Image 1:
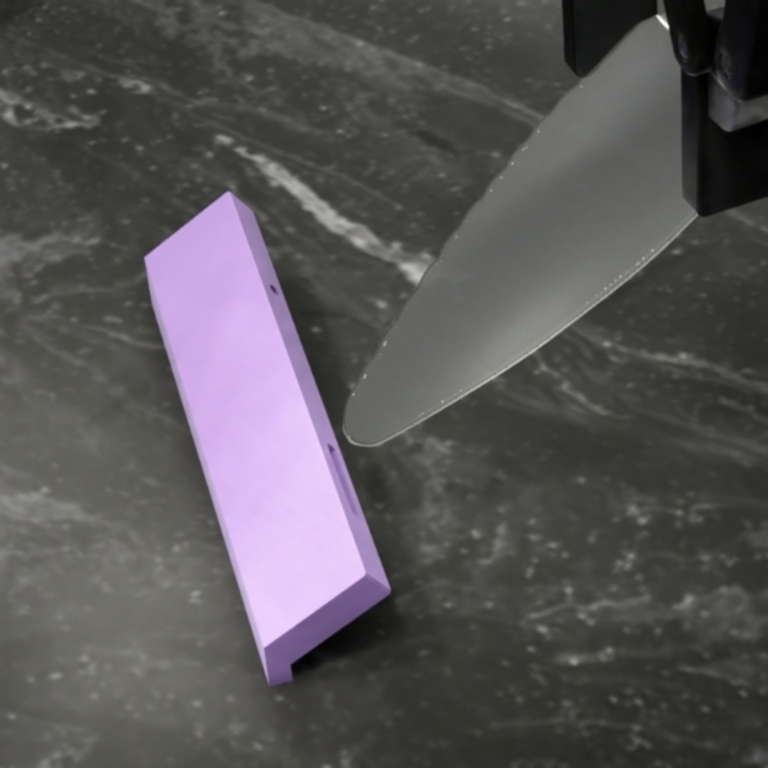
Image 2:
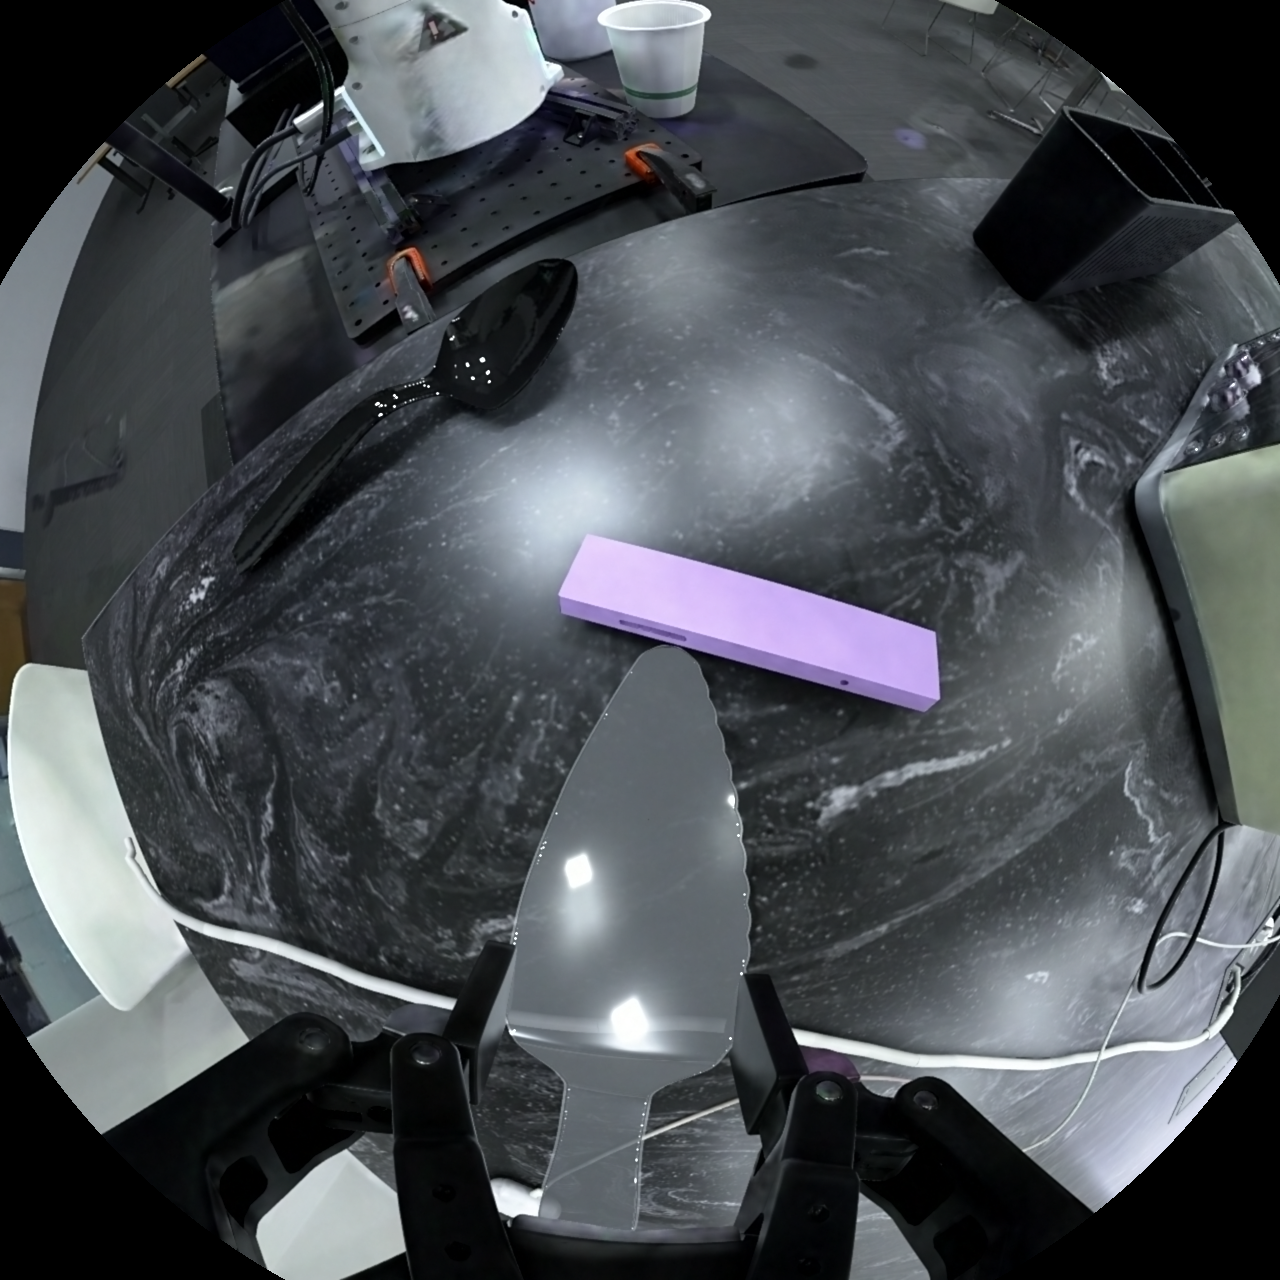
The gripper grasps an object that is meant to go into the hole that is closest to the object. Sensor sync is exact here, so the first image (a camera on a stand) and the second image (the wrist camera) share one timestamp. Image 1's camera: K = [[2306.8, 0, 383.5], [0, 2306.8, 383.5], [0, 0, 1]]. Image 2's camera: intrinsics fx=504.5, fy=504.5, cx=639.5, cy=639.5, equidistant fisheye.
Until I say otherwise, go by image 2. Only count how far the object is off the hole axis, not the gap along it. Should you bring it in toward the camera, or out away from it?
Out away from it
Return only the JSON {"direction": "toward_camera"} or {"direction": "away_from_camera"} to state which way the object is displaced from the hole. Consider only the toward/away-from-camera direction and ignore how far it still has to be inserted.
{"direction": "toward_camera"}
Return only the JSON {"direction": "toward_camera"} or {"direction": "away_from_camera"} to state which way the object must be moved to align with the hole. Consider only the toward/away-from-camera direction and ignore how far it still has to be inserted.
{"direction": "away_from_camera"}
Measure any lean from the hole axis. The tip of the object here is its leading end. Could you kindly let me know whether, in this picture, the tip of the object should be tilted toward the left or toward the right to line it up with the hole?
The tip should be tilted toward the right.
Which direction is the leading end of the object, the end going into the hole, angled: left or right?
left
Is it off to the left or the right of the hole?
right
